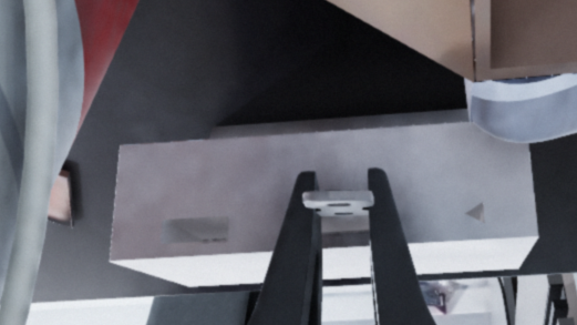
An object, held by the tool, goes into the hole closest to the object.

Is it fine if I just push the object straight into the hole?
Not yet. Tilt the object's tail end 7.7 deg left and 9.8 deg up in the image, pivoting on its leading end. Shift the object 3.2 mm left. Then push it straight in.
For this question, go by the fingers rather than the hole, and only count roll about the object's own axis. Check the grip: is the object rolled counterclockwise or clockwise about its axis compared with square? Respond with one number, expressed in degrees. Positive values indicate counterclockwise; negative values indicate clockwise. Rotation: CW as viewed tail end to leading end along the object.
-0.4
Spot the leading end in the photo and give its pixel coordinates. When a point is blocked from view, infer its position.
(345, 211)
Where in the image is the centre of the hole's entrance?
(334, 221)
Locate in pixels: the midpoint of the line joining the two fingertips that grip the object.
(343, 180)
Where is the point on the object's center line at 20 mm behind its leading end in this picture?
(341, 204)
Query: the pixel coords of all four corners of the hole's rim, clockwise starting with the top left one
(299, 211), (368, 207), (369, 231), (299, 235)
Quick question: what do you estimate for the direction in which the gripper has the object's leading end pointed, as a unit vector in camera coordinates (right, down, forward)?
[-0.06, 0.11, 0.99]
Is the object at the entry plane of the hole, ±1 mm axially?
No
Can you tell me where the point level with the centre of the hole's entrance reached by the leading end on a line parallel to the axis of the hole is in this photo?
(348, 216)
